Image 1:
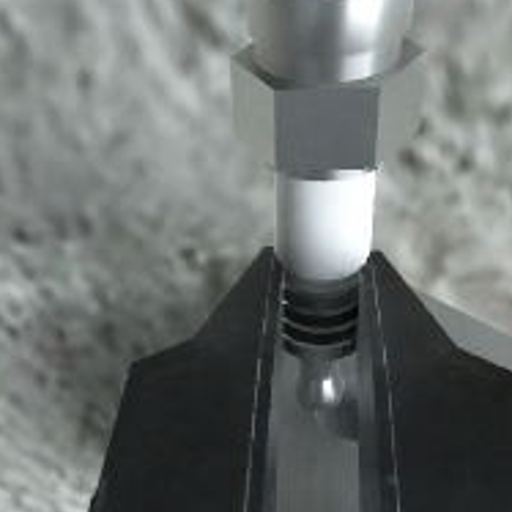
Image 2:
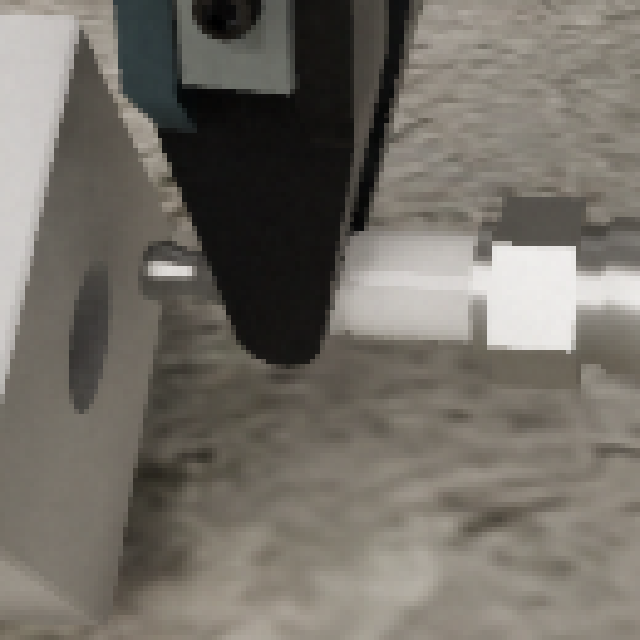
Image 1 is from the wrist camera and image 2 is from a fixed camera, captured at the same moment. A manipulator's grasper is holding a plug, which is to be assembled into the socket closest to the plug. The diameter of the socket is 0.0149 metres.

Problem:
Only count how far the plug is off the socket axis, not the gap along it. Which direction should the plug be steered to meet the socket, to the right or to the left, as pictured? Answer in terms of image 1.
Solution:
It should be steered to the right.
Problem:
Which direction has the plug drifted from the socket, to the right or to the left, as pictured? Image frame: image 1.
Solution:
It has drifted to the left.
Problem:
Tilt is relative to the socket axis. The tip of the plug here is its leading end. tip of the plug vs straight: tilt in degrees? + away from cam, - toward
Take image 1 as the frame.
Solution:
+5°
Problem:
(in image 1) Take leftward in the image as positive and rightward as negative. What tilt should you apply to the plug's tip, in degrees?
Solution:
-7°
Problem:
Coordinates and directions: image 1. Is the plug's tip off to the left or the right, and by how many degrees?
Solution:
The left, 7°
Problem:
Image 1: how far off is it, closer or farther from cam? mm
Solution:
closer, 3 mm
